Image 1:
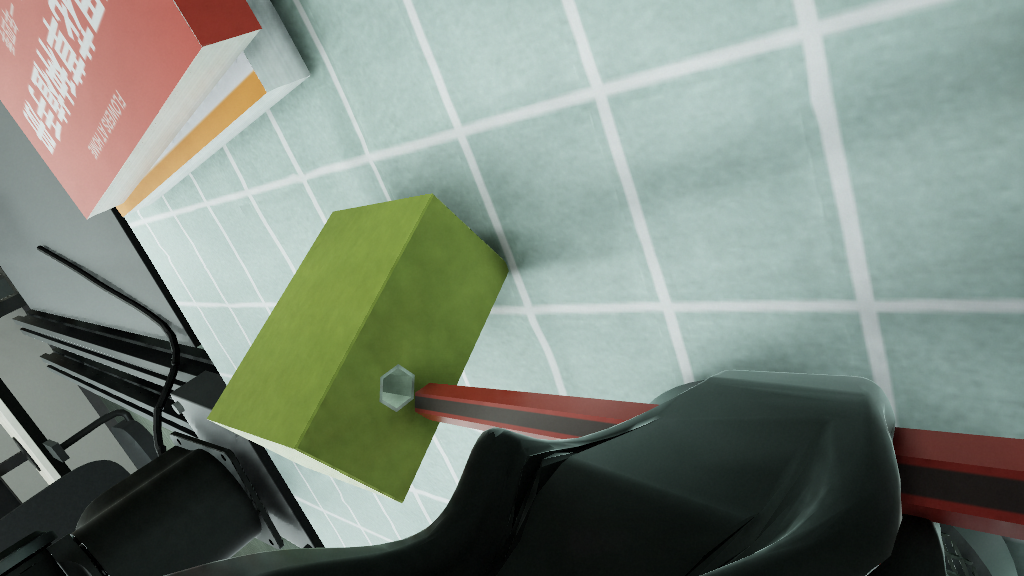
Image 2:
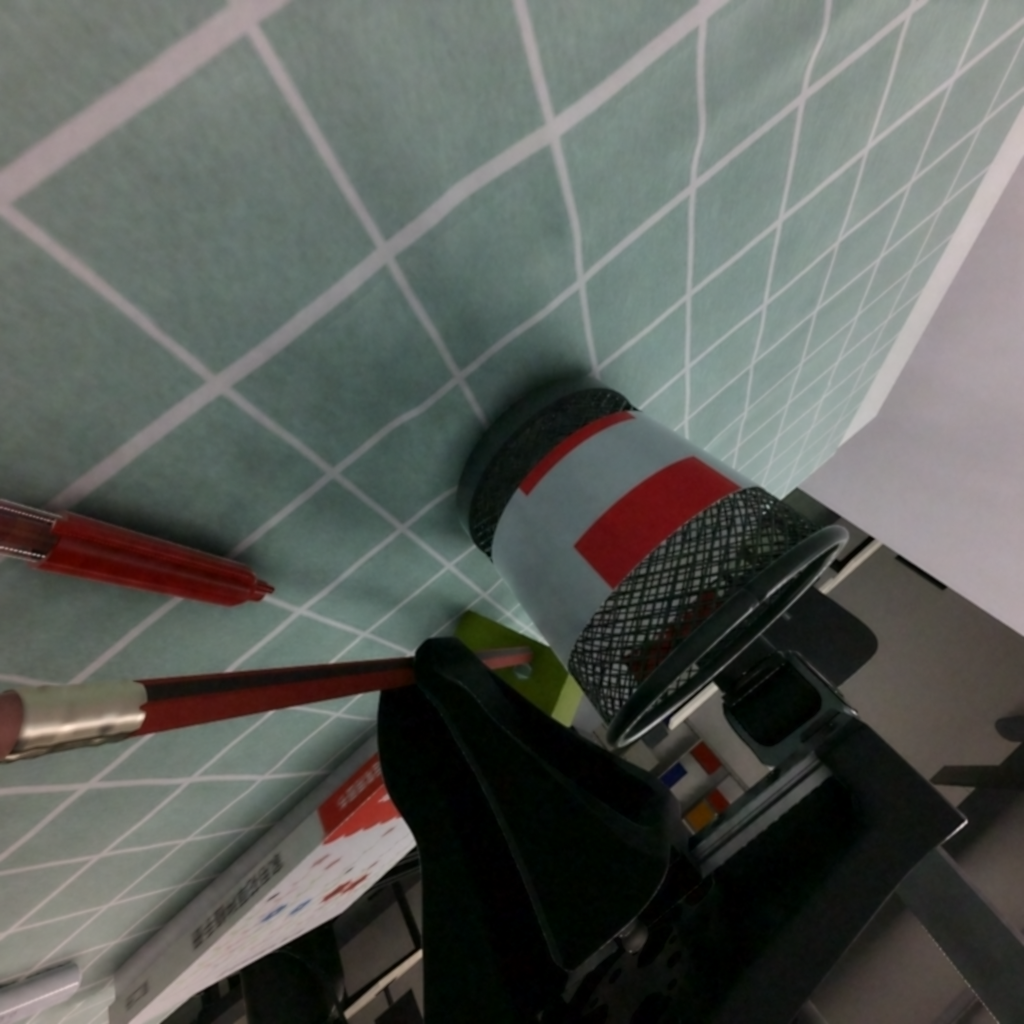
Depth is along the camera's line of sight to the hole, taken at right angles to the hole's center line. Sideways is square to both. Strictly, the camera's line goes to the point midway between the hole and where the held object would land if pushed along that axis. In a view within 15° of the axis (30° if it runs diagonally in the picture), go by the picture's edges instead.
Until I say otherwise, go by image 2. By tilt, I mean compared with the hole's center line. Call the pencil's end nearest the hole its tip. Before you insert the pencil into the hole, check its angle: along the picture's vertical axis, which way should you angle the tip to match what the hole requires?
Down
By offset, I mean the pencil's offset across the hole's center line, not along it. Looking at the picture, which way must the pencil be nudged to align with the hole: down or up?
Down
